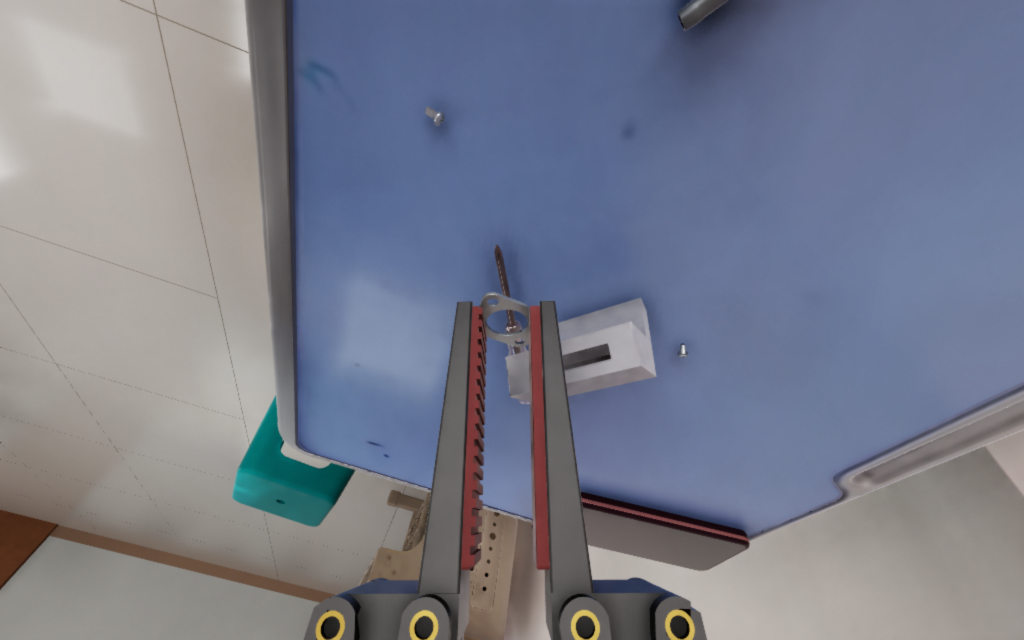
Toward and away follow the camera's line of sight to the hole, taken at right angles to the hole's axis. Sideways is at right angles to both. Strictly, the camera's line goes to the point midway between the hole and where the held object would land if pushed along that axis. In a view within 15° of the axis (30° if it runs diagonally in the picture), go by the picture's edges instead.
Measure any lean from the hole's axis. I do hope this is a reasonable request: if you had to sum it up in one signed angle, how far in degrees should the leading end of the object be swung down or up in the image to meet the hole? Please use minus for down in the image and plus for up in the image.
+19.3°
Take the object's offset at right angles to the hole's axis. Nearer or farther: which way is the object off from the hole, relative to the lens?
Farther
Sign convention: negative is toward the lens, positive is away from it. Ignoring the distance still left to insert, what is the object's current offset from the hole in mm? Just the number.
12.7
